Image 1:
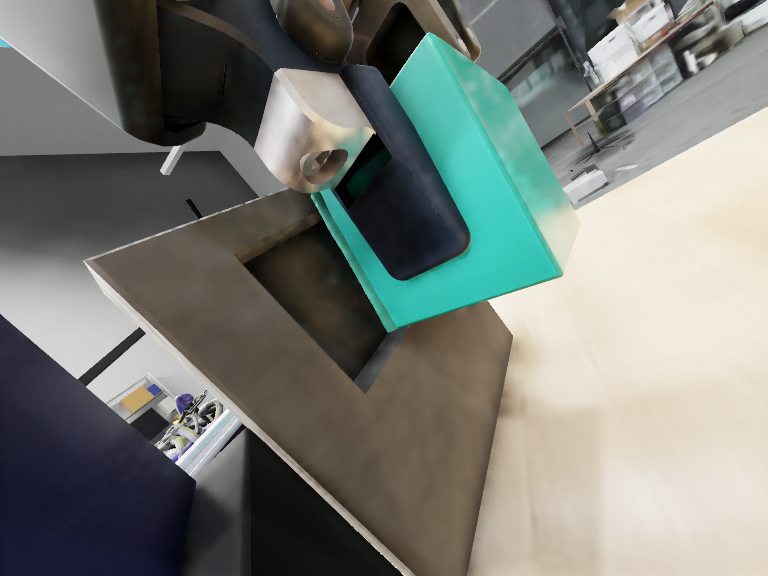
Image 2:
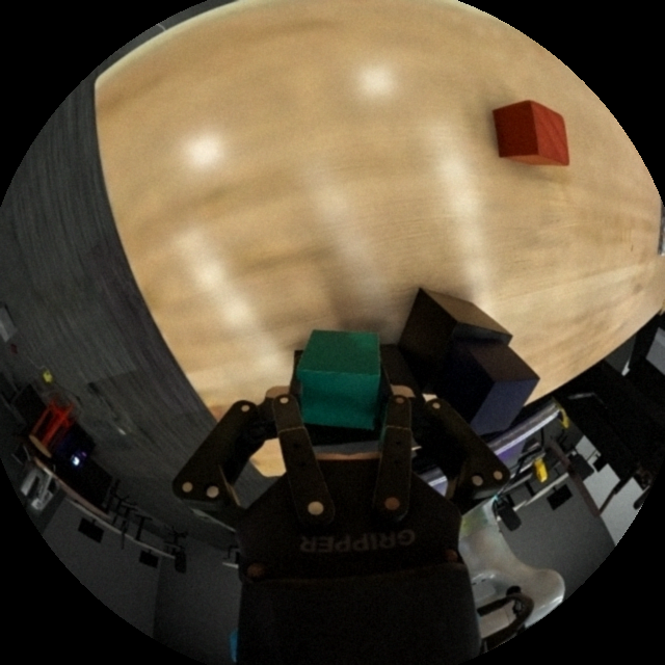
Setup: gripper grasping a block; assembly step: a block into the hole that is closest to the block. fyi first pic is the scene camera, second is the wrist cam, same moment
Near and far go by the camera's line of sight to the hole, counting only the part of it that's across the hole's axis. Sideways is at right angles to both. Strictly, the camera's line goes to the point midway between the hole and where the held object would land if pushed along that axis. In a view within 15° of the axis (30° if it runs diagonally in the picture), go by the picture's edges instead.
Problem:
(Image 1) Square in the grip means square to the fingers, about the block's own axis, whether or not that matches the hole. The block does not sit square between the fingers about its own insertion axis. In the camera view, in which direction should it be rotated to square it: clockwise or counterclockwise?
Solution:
Counterclockwise

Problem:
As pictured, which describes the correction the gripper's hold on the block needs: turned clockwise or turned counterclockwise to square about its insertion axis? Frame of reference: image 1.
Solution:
It needs to be turned counterclockwise.

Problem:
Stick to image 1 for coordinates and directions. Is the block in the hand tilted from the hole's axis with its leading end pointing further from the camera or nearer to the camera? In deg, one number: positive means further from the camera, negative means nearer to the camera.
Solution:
1

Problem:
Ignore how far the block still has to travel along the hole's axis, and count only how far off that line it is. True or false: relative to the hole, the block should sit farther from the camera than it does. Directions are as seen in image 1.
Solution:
False

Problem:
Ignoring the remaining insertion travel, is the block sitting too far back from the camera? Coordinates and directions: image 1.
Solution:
Yes.

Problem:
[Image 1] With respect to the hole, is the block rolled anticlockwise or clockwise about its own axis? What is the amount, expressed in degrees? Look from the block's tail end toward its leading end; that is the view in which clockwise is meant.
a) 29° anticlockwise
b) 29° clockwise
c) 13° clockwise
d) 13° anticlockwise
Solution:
c

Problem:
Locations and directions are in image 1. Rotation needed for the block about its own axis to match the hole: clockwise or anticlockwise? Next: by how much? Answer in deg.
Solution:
13° anticlockwise
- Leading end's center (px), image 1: (393, 247)
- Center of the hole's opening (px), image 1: (358, 278)
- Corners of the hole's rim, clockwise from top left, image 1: (233, 253), (355, 192), (431, 292), (364, 396)
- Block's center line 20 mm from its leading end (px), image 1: (437, 217)
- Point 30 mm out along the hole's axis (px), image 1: (434, 227)
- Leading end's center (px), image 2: (341, 403)
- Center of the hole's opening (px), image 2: (369, 402)
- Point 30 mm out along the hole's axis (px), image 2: (372, 370)
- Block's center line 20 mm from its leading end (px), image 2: (342, 382)
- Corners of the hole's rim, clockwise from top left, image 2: (333, 384), (392, 379), (410, 422), (339, 431)
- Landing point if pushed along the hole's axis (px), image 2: (341, 405)
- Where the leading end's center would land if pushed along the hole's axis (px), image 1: (390, 249)

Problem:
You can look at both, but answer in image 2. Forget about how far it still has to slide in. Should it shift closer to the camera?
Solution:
No

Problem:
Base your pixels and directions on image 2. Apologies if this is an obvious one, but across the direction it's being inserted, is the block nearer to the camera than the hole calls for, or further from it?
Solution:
nearer
